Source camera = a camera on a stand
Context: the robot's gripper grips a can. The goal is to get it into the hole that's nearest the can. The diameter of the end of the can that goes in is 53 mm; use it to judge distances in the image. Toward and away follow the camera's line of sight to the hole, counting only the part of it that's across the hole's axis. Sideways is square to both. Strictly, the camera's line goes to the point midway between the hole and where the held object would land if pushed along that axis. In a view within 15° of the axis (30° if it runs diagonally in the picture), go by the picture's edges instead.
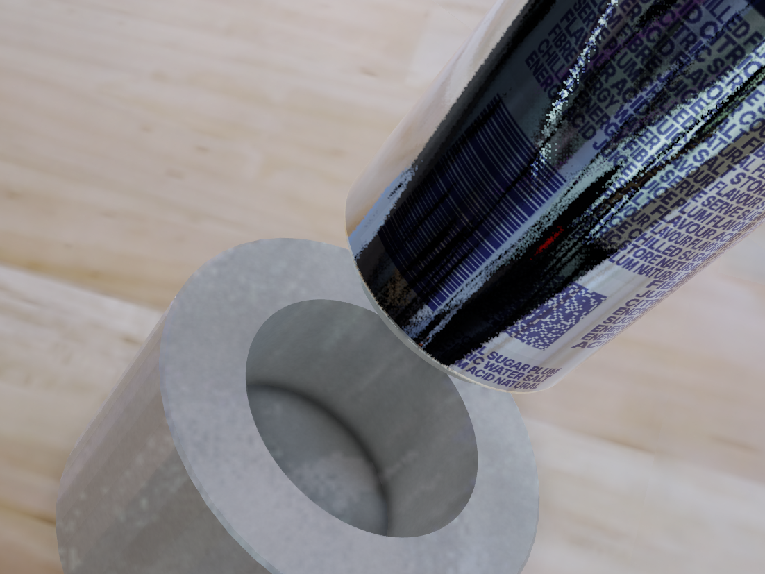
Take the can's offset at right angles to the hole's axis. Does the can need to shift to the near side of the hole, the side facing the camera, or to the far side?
near
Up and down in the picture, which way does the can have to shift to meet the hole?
Down
